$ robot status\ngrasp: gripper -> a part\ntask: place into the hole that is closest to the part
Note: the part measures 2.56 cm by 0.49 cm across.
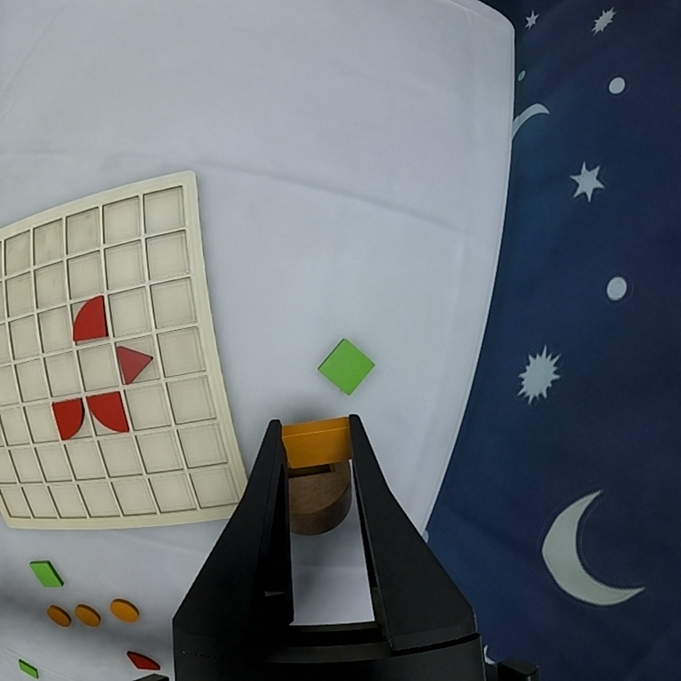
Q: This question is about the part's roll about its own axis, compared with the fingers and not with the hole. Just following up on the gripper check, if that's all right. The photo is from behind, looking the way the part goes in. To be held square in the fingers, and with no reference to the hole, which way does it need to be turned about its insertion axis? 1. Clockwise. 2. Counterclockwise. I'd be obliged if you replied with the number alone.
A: 1
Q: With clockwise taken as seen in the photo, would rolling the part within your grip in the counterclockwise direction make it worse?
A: Yes
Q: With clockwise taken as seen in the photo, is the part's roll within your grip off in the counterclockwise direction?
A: Yes
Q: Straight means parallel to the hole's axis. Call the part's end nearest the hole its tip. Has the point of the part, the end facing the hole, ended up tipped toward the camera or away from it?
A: Away from it
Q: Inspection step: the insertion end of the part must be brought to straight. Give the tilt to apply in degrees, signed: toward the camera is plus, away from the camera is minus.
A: 6°
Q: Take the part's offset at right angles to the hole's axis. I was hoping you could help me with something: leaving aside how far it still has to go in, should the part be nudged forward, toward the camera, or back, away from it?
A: back
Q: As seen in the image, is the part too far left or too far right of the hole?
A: Too far right
